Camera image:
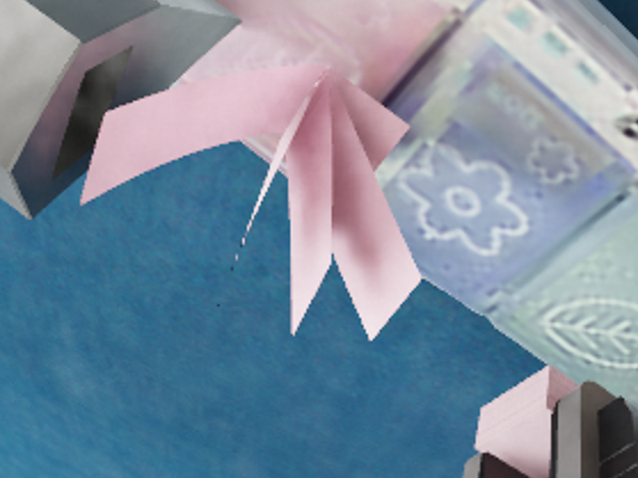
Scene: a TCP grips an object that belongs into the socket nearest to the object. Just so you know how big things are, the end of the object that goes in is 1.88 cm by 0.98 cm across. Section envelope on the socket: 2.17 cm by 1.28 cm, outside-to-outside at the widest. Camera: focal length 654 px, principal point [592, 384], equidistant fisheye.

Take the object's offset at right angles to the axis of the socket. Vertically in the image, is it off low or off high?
Low
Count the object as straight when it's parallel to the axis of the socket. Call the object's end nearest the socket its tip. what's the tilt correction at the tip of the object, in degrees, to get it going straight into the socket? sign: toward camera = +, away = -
-5°
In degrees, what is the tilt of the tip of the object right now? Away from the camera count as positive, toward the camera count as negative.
-5°
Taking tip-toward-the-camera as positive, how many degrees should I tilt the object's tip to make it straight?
-5 degrees
